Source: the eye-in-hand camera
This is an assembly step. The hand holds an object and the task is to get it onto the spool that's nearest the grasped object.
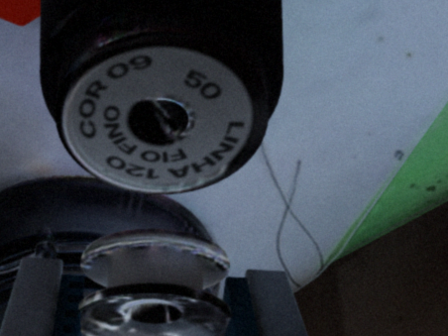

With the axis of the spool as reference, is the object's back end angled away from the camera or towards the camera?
away

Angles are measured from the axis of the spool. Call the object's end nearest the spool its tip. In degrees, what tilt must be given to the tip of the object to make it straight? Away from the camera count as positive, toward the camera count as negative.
+16°

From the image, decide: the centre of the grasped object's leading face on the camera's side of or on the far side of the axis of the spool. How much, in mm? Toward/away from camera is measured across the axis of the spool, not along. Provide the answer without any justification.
far side, 7.8 mm

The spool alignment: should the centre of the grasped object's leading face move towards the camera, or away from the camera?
towards

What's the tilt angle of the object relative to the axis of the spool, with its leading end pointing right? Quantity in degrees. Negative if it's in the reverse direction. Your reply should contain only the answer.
1

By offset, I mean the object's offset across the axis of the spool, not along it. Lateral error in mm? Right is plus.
-0.8 mm

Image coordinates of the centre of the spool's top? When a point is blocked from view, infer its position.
(161, 120)

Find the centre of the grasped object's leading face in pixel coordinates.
(155, 261)

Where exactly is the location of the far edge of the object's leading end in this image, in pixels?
(155, 290)

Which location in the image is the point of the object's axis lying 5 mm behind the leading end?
(154, 293)

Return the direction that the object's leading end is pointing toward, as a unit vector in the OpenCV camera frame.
[0.02, -0.91, 0.41]

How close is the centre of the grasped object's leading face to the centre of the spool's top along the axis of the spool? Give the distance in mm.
20.8 mm

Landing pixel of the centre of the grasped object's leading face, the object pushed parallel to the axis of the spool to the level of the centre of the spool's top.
(156, 158)
